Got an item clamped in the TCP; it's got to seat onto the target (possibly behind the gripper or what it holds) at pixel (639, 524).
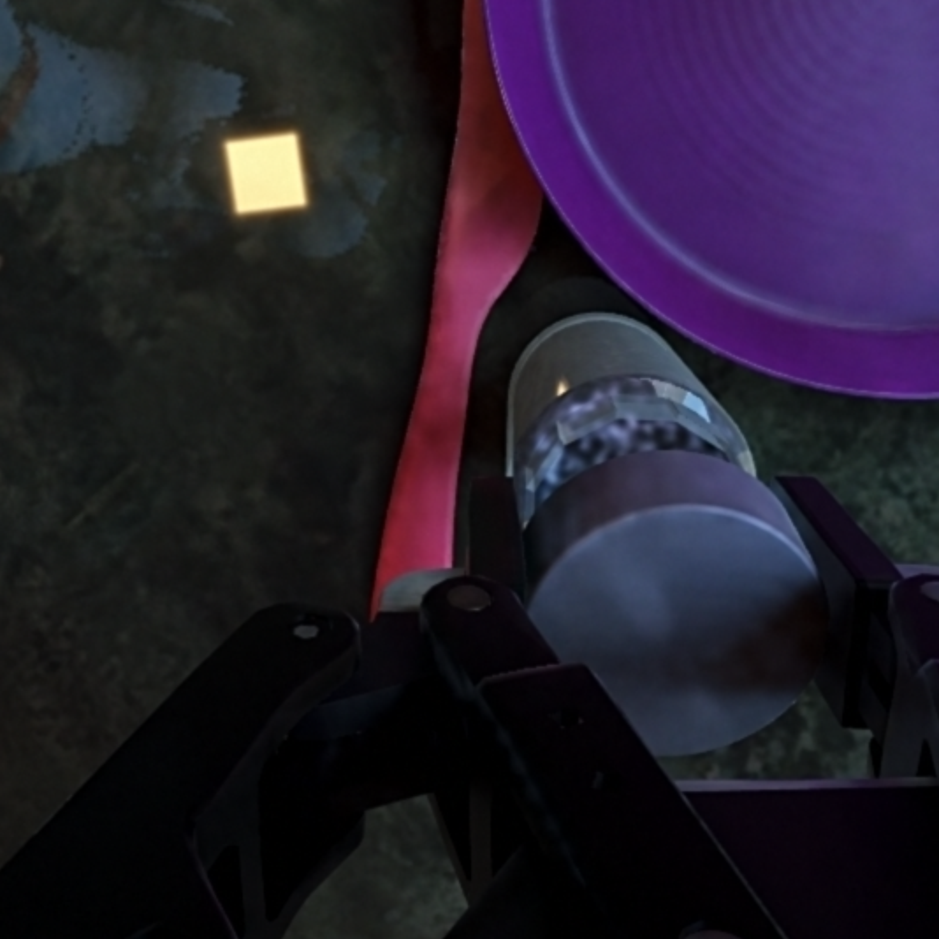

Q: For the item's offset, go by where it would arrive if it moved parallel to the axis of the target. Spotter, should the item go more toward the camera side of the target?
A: Yes

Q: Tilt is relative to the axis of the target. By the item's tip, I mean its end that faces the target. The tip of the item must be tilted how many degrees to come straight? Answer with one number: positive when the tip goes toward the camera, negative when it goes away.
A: -14°

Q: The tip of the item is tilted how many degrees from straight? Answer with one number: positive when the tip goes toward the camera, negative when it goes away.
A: +14°
